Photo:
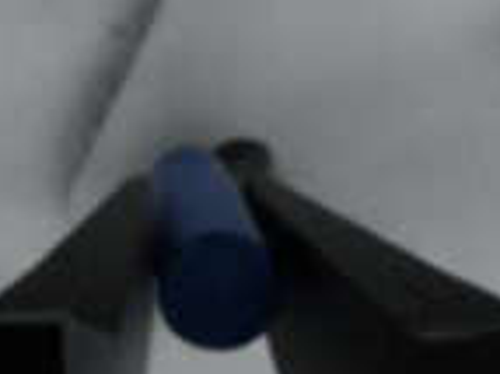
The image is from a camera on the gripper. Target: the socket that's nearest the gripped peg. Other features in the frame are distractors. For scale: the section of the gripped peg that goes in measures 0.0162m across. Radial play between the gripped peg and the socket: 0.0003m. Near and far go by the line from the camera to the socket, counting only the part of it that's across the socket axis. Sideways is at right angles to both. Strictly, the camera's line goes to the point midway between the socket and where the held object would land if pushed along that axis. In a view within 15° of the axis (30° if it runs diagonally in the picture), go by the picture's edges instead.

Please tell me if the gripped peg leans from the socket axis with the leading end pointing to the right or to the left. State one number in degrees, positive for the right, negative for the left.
-0.8

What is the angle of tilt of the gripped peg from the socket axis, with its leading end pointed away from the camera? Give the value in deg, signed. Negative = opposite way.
-0.6
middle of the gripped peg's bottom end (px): (188, 182)
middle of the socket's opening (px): (242, 178)
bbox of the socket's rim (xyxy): [202, 138, 283, 217]
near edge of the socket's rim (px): (226, 141)
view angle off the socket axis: 17.8°
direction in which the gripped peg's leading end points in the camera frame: [0.00, -0.12, 0.99]
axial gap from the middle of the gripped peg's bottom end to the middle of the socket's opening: 2 mm
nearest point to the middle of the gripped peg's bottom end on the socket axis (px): (244, 180)
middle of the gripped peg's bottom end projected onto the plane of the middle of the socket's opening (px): (187, 180)
